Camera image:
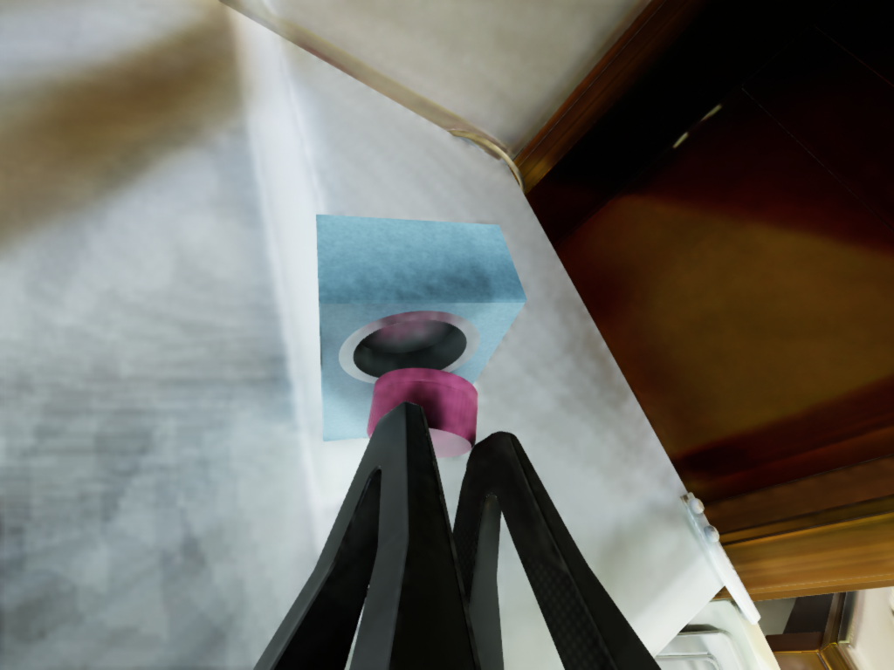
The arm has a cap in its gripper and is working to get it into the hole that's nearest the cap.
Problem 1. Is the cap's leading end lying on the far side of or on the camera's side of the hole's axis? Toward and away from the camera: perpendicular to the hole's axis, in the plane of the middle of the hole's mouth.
Far side

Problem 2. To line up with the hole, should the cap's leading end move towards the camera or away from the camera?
Towards

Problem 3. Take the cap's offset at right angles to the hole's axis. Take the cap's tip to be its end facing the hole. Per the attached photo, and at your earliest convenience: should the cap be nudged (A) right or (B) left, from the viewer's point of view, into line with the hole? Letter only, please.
B

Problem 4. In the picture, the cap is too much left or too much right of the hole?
Too much right

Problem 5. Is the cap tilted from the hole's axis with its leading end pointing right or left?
Right

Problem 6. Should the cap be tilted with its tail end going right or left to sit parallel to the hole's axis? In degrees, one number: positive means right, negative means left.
15

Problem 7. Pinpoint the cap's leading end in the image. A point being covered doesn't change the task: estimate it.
(426, 390)

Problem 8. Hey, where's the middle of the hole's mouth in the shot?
(411, 352)

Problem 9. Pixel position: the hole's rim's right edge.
(466, 342)

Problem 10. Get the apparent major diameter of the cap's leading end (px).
104

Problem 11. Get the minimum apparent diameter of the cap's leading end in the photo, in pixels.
42

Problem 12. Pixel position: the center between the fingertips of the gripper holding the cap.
(450, 426)

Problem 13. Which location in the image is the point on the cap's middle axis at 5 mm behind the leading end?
(424, 406)

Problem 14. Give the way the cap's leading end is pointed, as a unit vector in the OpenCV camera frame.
[0.07, -0.85, 0.53]

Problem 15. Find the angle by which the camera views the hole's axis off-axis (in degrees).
60

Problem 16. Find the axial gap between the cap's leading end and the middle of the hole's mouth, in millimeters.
6.1

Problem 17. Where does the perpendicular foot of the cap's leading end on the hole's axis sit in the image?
(414, 372)

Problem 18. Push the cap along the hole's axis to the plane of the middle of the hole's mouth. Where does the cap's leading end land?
(423, 373)
